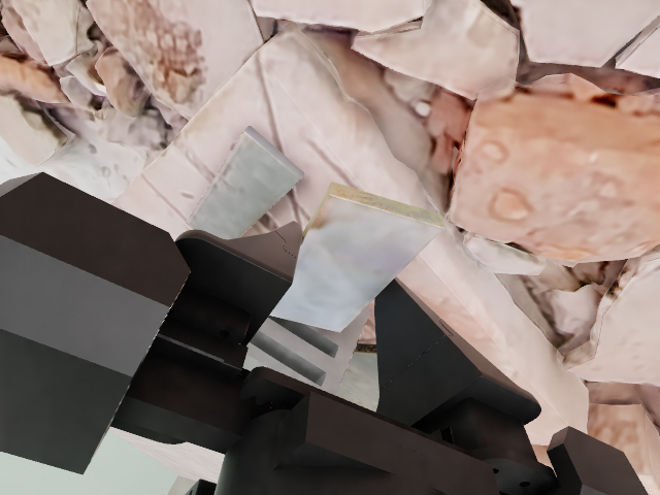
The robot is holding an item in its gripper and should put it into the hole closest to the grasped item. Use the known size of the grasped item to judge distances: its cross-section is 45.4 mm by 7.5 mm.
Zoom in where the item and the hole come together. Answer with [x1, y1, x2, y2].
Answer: [190, 170, 420, 400]
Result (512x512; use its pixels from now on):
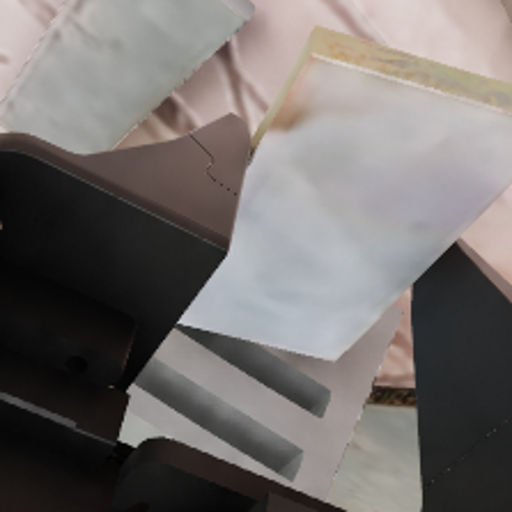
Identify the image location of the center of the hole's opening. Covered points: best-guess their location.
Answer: (250, 358)
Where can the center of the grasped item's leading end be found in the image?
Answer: (251, 328)
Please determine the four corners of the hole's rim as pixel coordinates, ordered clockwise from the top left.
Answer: (182, 297), (333, 392), (321, 420), (165, 323)
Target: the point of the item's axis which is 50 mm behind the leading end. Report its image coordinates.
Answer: (325, 230)
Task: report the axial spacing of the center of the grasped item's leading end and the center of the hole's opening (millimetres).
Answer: 11.9 mm
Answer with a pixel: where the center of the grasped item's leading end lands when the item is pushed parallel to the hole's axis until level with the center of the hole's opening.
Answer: (236, 348)
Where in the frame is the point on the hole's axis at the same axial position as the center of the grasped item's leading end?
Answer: (266, 339)
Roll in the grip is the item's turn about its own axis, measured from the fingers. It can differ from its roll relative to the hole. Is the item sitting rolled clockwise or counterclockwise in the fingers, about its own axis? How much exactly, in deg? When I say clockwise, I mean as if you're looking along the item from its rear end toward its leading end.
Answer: counterclockwise, 8°
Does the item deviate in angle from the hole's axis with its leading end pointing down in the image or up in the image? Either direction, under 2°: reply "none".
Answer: none
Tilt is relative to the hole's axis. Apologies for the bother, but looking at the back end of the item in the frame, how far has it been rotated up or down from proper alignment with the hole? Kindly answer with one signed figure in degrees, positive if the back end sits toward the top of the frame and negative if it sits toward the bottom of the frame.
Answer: -2°
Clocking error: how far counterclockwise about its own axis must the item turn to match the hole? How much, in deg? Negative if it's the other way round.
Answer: -20
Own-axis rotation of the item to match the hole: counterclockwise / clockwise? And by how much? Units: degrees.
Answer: clockwise, 20°
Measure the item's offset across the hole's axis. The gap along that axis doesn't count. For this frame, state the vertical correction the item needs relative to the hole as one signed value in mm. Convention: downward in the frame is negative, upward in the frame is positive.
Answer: -2.2 mm
